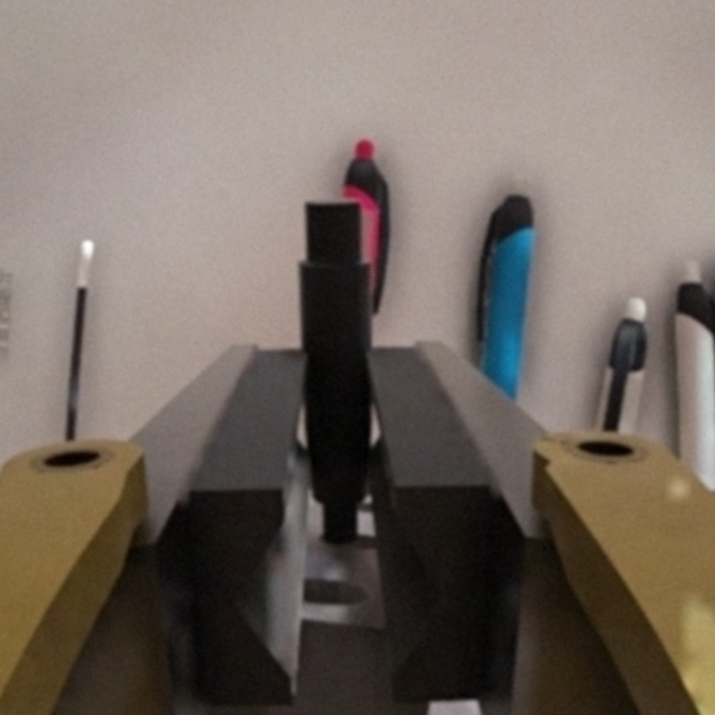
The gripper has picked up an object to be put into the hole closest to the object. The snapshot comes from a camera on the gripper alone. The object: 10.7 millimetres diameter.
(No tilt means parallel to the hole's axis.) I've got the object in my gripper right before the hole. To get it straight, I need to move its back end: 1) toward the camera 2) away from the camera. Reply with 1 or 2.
2
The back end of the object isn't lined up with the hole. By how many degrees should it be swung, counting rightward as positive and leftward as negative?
+6°
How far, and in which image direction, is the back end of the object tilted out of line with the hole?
6° to the left
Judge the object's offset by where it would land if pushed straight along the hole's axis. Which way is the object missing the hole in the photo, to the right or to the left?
It's missing it to the left.
